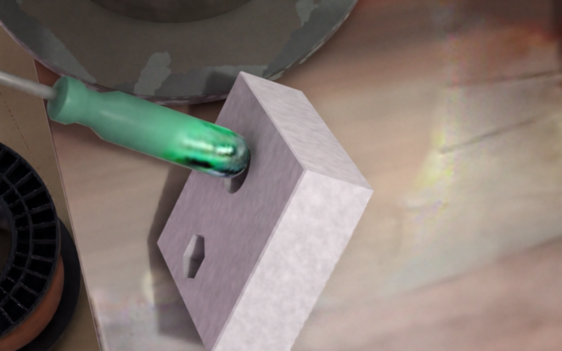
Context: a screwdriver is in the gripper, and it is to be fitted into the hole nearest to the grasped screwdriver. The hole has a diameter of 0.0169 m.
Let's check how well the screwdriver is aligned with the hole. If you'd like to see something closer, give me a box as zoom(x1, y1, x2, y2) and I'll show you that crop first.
zoom(80, 30, 330, 280)
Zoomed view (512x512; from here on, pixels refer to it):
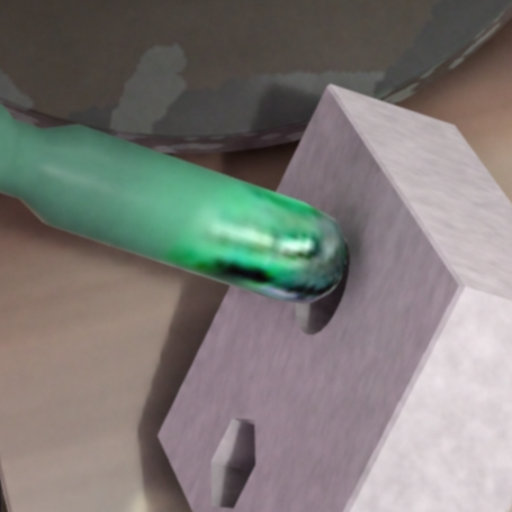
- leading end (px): (330, 264)
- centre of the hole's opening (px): (322, 283)
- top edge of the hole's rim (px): (337, 231)
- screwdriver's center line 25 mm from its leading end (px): (191, 218)
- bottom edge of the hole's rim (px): (306, 335)
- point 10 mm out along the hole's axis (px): (266, 266)
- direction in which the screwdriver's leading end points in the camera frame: [0.82, 0.27, 0.50]
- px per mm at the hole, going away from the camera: 2.7
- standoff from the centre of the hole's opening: 2.1 mm
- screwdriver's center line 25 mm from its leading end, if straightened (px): (187, 221)
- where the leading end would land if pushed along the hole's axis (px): (341, 268)
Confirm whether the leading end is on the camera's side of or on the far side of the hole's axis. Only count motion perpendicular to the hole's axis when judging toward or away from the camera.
camera's side
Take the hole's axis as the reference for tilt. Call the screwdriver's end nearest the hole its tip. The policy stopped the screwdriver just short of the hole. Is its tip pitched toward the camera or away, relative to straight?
Its tip is pitched away from the camera.
